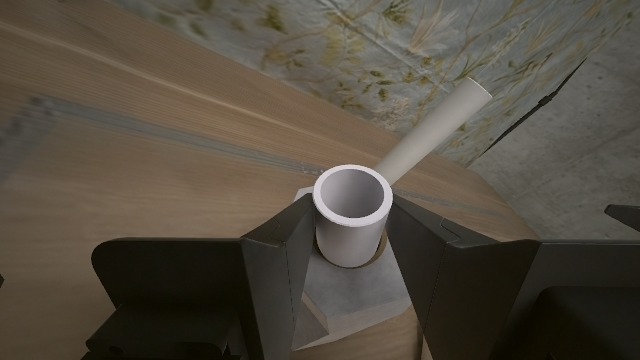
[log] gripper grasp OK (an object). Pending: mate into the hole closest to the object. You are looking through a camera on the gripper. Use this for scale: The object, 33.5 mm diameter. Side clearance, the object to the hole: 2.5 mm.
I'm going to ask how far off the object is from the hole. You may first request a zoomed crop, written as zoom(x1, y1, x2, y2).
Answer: zoom(280, 170, 440, 330)
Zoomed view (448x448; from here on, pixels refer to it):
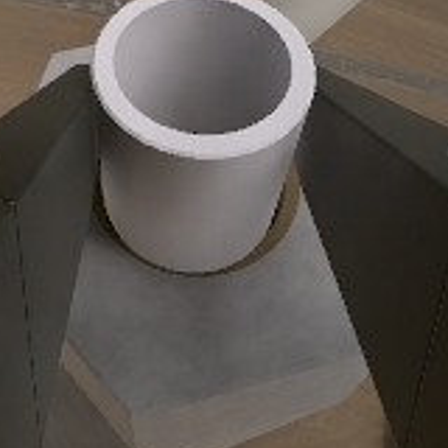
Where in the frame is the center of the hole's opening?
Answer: (191, 170)
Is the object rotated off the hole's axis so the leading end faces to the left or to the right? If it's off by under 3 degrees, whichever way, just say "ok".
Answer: ok
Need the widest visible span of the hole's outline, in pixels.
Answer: 187
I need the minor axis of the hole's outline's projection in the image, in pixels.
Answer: 165
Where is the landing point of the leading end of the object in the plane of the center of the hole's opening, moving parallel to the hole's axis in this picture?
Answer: (187, 195)
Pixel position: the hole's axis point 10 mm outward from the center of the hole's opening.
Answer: (193, 144)
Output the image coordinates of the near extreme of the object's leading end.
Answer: (182, 273)
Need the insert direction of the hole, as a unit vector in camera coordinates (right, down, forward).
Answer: [0.06, 0.67, 0.74]
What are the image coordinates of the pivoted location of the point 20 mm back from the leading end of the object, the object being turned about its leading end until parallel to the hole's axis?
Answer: (191, 134)
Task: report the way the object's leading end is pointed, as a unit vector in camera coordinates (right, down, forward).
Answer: [0.04, 0.67, 0.74]
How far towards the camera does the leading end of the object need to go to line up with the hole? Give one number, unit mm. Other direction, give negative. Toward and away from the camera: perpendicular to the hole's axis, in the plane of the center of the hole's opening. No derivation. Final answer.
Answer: -5.7
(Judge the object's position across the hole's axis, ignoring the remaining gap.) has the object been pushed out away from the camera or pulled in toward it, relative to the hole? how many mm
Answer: pulled in toward the camera, 5.7 mm
